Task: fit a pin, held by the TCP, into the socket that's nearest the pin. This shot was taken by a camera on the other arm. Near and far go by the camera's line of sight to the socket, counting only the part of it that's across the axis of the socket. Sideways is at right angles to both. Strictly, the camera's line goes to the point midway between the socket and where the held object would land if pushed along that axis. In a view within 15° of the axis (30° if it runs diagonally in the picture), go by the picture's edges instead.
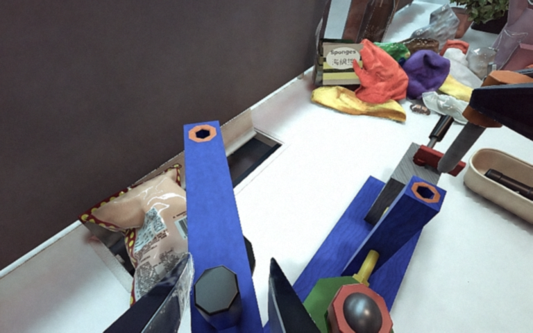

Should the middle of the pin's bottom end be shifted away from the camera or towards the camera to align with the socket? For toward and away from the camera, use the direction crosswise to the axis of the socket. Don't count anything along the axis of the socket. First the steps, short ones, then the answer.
Leading end at [442, 170], socket at [425, 192]
Gap along the axis ≈ 21.1 mm
Pushed straight in, it lands at [426, 187]
Its miss has a component of 4.2 px away from the camera
Scale that way ≈ 0.83 px/mm
Offset = 4.2 / 0.83 = 5.1 mm
So: Towards
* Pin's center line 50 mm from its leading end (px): [487, 110]
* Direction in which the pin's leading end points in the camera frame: [0.00, 0.72, 0.70]
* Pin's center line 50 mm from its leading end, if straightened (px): [492, 112]
